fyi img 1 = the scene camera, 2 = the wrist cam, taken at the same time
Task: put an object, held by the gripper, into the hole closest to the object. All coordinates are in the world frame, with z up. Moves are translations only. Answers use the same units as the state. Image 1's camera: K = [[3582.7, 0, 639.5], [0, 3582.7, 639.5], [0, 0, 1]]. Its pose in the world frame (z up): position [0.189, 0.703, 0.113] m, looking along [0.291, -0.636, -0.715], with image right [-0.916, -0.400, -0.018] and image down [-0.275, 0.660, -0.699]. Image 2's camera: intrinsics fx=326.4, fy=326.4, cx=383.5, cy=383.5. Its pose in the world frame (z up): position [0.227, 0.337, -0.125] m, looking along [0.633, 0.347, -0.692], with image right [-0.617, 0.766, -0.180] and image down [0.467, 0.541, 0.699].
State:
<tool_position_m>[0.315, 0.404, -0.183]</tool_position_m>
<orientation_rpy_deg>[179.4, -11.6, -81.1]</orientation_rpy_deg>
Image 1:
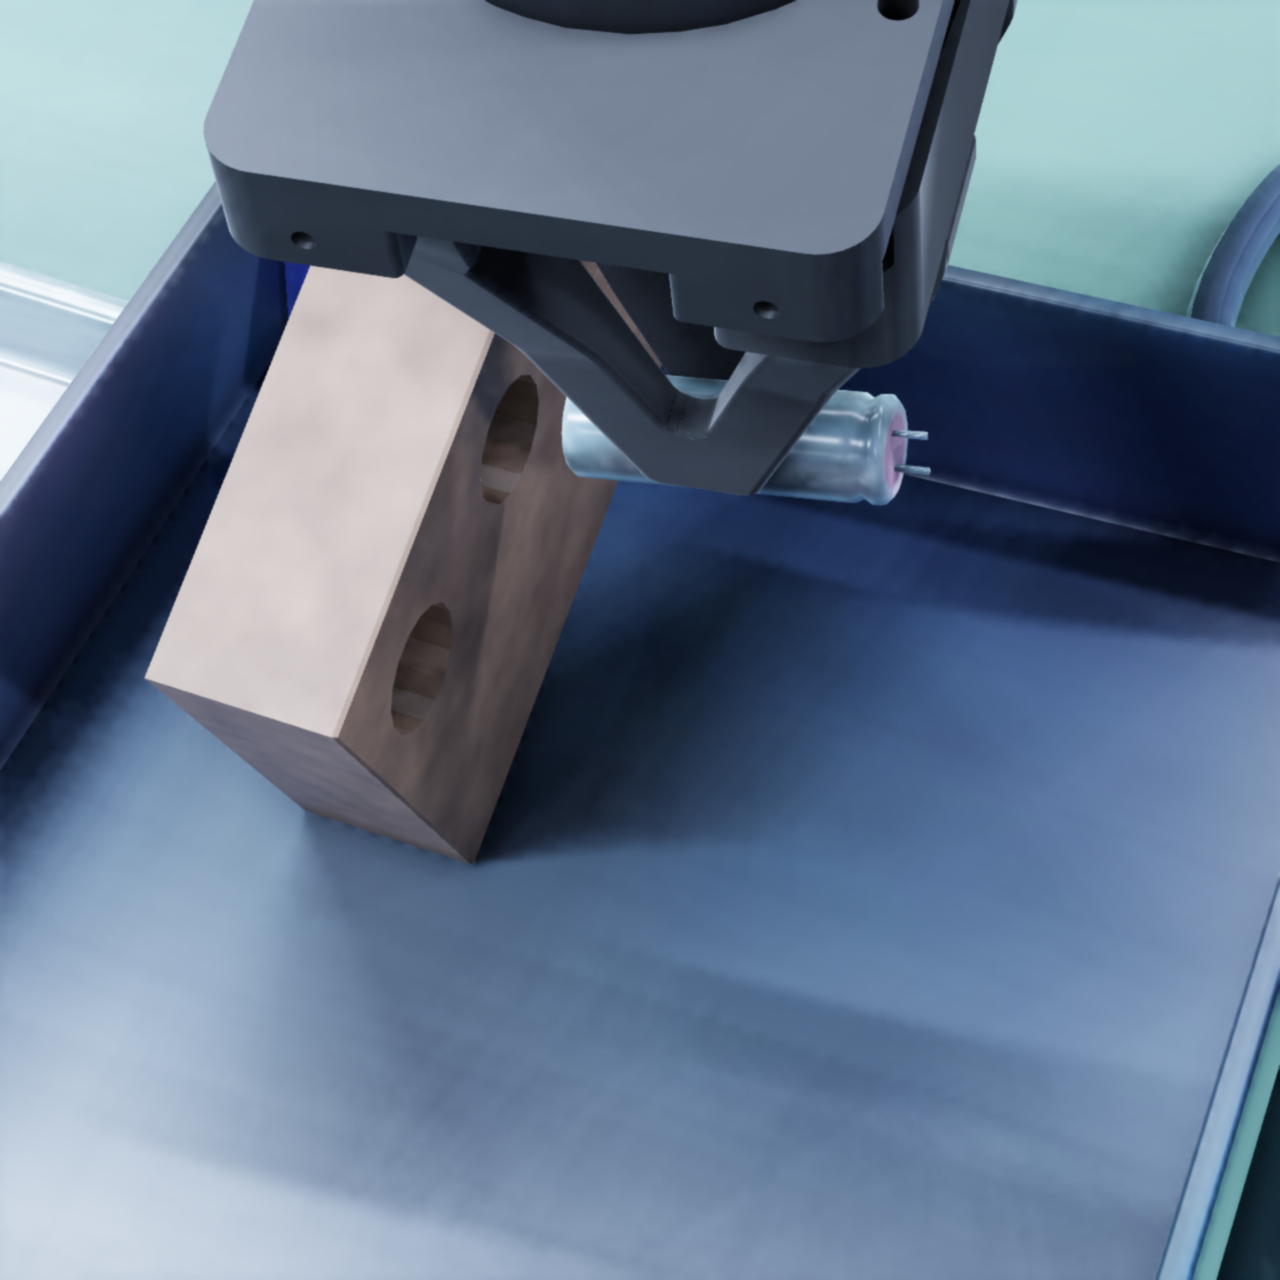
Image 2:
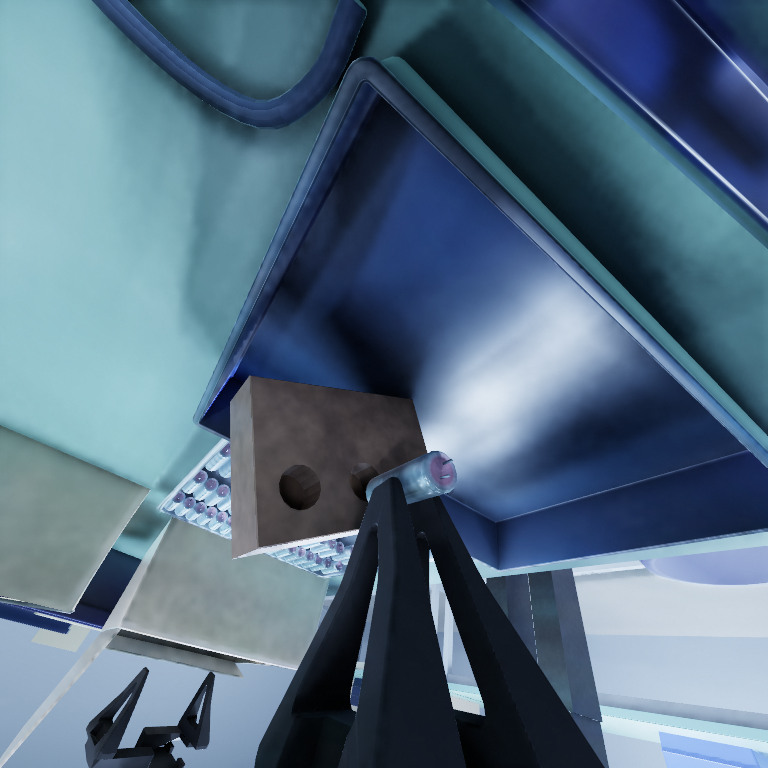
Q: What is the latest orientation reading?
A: [179.4, -11.6, -81.1]
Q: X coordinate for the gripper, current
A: 0.315
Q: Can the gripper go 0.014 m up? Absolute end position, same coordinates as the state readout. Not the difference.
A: [0.315, 0.404, -0.169]
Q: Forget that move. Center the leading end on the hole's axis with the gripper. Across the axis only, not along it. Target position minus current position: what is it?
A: [0.000, -0.001, -0.008]
